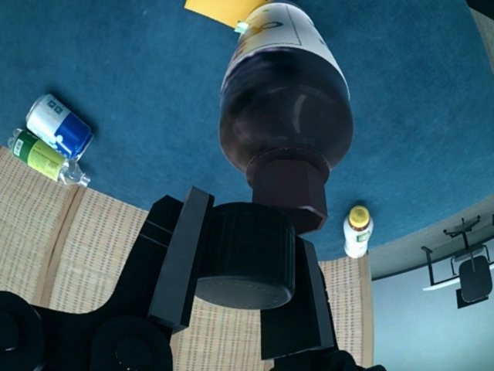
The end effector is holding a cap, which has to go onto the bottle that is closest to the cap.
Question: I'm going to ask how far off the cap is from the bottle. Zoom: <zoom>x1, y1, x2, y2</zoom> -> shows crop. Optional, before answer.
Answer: <zoom>140, 80, 410, 350</zoom>
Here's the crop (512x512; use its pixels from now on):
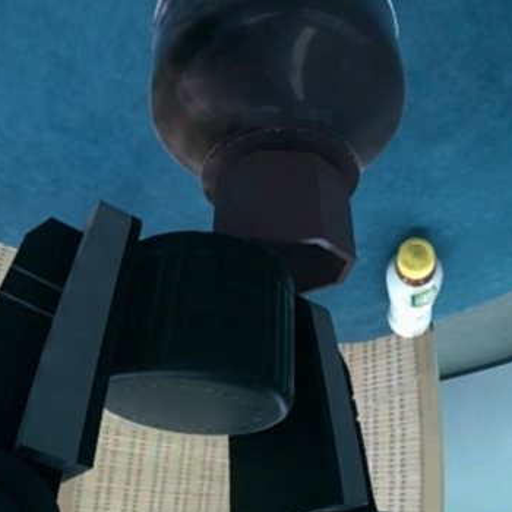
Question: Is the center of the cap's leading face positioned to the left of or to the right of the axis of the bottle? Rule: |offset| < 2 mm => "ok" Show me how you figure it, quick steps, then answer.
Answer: Leading end at (200, 293), bottle at (281, 272)
Gap along the axis ≈ 5.0 mm
Pushed straight on, it lands at (203, 265)
Its miss has a component of 78.8 px left
Scale that way ≈ 6.0 px/mm
Offset = 78.8 / 6.0 = 13.1 mm
Answer: Left
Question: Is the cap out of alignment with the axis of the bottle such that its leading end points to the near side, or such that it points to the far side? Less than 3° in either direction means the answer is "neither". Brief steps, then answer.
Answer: Leading end at (200, 293)
10 mm back along its center line: (193, 349)
If it were straight, that would be at (194, 353)
The difference has a component of 3.3 px to the near side
At about 1.6 px/mm, that's 3.3 / 1.6 = 2.1 mm
Its tail end leans asin(2.1 / 10) = 12° that way, so its leading end points to the far side
Answer: Far side
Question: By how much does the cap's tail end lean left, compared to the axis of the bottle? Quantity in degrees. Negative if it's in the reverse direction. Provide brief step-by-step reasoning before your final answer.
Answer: Leading end at (200, 293)
10 mm back along its center line: (193, 349)
If it were straight, that would be at (194, 353)
The difference has a component of 0.1 px right
At about 6.64 px/mm, that's 0.1 / 6.64 = 0.0 mm
Its tail end leans asin(0.0 / 10) = 0° that way
Answer: 0
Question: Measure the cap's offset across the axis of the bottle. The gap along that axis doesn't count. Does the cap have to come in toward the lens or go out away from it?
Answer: out
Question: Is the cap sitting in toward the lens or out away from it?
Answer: in
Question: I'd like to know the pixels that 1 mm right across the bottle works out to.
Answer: 5.9
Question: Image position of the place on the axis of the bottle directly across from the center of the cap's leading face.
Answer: (281, 300)
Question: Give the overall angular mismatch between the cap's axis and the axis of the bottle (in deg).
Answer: 12°
